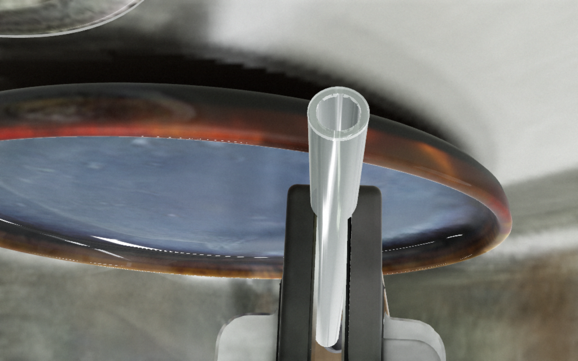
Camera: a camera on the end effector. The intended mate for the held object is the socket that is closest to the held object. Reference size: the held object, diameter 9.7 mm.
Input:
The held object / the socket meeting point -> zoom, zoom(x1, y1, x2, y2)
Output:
zoom(280, 261, 380, 361)
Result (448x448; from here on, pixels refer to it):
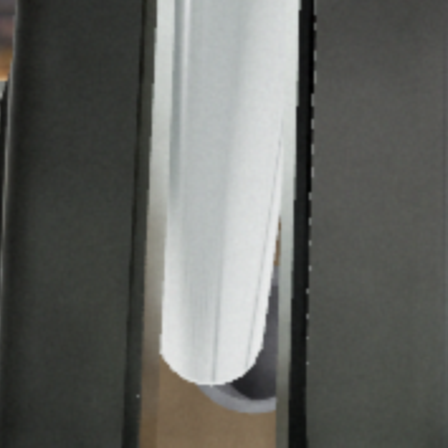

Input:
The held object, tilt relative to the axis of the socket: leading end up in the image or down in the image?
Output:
down

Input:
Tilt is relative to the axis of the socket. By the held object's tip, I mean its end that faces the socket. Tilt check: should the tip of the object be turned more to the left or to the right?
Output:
right

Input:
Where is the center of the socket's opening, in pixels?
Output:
(252, 336)

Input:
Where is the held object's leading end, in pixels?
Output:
(209, 330)

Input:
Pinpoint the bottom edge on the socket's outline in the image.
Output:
(253, 400)

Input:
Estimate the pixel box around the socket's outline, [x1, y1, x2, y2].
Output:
[191, 273, 313, 400]

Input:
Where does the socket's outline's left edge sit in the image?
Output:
(191, 337)

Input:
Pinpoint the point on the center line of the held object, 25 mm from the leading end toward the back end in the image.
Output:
(213, 263)

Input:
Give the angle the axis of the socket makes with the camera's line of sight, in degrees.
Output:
7

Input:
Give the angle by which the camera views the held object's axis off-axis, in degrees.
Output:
12

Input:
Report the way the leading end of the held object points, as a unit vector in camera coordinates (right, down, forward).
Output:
[0.05, 0.46, 0.89]

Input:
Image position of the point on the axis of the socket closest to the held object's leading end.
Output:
(241, 332)

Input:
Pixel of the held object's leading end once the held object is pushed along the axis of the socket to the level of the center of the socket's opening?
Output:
(221, 334)
